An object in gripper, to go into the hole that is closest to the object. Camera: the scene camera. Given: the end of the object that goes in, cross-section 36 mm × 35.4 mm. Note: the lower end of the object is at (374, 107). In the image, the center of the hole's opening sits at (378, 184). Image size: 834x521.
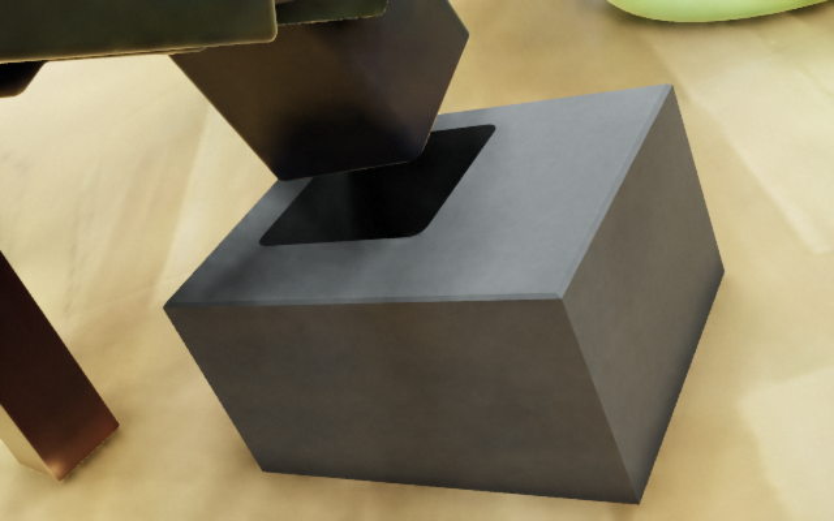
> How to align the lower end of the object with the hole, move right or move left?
left
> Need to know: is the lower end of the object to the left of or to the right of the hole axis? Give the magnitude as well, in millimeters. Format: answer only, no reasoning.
5.5 mm right
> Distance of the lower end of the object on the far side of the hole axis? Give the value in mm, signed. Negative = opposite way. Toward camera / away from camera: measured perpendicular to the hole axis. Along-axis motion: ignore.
+6.8
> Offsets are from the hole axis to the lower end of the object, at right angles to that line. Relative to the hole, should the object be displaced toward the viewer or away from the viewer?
Toward the viewer
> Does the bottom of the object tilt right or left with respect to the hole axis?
right
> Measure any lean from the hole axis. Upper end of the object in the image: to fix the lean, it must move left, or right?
right
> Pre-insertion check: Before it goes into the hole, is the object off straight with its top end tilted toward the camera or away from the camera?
Its top end is tilted 10° toward the camera.
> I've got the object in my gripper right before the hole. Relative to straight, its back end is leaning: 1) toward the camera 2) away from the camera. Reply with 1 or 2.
1
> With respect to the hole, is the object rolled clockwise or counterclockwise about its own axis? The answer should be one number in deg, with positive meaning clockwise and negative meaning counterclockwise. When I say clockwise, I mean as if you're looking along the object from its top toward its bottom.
0
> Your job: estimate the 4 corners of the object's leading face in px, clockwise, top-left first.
(336, 62), (475, 29), (420, 161), (275, 185)
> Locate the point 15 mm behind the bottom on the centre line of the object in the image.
(333, 52)
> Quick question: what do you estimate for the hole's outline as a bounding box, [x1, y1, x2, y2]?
[252, 122, 500, 247]
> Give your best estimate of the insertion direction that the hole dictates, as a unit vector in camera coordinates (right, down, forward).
[0.36, 0.80, 0.49]
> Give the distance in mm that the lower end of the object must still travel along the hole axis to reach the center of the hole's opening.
12.4 mm
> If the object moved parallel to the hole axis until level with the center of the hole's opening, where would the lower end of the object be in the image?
(397, 160)
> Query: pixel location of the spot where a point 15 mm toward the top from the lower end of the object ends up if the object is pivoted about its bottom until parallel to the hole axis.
(345, 39)
